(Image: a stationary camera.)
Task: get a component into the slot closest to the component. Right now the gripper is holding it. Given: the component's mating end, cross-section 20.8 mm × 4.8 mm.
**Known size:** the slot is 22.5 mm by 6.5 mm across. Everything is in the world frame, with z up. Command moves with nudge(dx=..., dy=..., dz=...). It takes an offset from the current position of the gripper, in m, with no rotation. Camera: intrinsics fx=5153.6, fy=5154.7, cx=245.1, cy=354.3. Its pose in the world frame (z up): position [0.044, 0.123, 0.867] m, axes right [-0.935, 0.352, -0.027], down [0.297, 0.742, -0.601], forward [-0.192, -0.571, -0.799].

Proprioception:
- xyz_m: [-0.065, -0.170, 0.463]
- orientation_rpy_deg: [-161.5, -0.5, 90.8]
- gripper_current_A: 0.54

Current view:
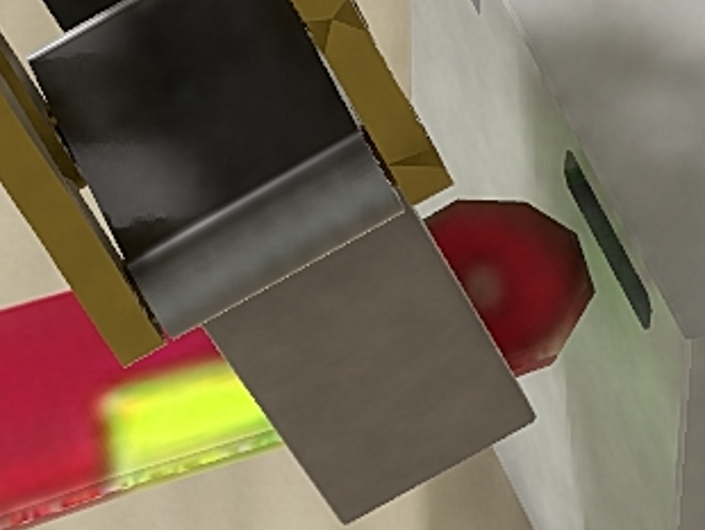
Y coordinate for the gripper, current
-0.170 m
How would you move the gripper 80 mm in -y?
nudge(dx=0.000, dy=-0.080, dz=0.000)
